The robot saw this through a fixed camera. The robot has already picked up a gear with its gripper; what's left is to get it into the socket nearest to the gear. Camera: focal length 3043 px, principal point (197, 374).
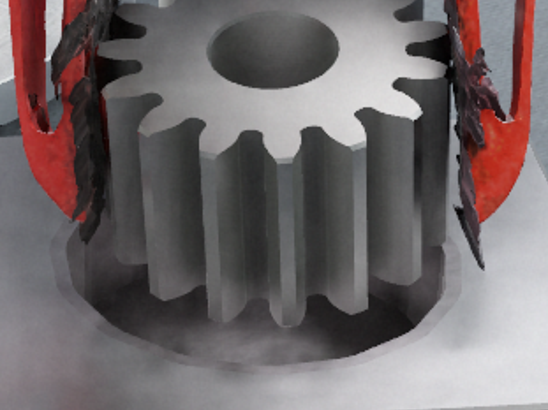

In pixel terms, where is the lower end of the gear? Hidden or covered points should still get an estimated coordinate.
(278, 216)
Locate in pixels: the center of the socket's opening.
(256, 259)
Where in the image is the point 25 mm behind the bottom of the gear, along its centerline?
(273, 52)
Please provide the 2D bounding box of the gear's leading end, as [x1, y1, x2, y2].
[107, 112, 448, 328]
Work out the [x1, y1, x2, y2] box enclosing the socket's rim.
[67, 164, 445, 365]
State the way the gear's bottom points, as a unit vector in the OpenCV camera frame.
[0.05, 0.74, 0.67]
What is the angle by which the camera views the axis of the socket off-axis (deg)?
58°
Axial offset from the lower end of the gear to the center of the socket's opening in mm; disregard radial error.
4.4 mm
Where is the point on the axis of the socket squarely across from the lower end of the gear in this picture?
(258, 228)
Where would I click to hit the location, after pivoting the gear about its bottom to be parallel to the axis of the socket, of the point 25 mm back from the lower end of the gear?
(290, 36)
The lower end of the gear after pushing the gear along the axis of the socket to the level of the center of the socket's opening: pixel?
(276, 246)
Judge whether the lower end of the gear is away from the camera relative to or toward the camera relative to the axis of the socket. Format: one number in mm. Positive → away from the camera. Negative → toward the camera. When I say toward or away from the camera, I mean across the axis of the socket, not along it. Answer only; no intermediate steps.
3.3
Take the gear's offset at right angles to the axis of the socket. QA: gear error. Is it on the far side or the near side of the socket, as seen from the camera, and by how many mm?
Far side, 3.3 mm
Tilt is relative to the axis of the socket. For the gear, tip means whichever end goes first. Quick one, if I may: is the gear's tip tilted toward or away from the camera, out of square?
Away
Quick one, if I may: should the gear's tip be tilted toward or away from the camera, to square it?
Toward
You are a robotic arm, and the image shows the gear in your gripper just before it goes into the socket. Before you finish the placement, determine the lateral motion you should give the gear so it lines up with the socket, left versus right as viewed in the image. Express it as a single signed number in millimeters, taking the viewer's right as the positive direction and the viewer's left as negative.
-2.4 mm
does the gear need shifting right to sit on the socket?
no
